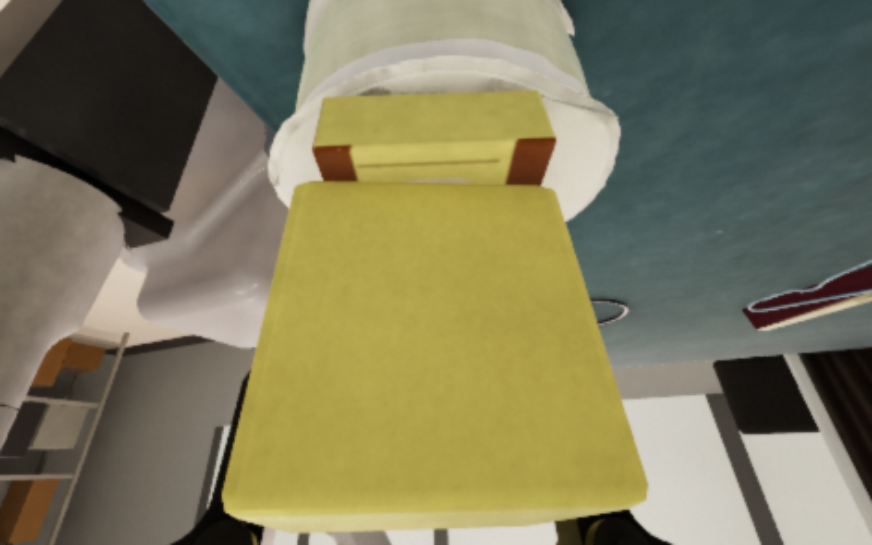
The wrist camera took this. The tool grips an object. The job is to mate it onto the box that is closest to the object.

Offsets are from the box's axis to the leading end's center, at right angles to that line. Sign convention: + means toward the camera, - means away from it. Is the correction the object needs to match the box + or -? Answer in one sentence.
The correction is -.

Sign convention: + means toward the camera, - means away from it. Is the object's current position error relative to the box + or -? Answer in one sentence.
The error is +.

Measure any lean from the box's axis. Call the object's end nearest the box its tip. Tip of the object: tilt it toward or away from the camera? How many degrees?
Toward, 7°

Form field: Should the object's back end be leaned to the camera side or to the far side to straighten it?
The back end should be leaned 7° to the far side.

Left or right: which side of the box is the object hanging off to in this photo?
left

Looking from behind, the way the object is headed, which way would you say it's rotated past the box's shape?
Clockwise.

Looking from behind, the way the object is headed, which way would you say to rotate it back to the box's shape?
Counterclockwise.
